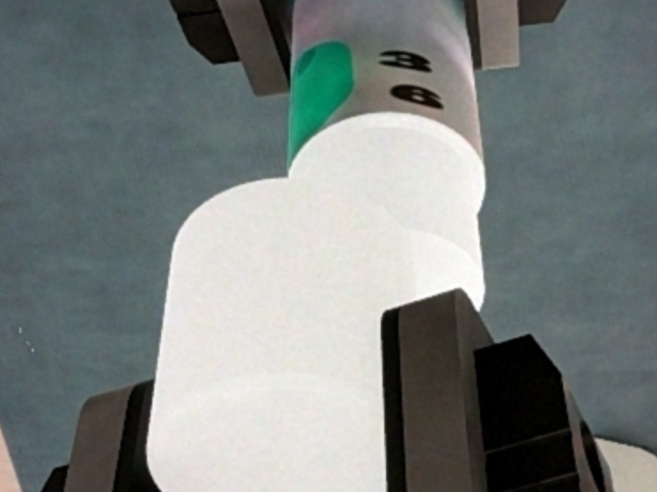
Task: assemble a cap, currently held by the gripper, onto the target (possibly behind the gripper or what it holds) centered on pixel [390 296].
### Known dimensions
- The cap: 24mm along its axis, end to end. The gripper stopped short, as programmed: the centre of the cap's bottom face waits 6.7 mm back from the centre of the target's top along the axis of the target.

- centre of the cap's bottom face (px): (294, 266)
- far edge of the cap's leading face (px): (297, 345)
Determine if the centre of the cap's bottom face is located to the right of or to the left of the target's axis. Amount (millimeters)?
9.8 mm left
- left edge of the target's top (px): (295, 296)
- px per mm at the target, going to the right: 9.3
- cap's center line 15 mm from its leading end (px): (289, 387)
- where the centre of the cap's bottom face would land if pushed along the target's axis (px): (296, 219)
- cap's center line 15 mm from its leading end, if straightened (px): (289, 386)
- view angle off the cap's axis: 46 degrees
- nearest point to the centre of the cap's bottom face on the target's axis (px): (392, 343)
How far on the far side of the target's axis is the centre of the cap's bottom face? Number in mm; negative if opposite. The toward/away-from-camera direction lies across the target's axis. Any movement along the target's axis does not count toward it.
-11.5
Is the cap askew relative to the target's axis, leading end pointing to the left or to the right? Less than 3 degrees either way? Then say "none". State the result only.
none
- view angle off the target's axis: 47 degrees
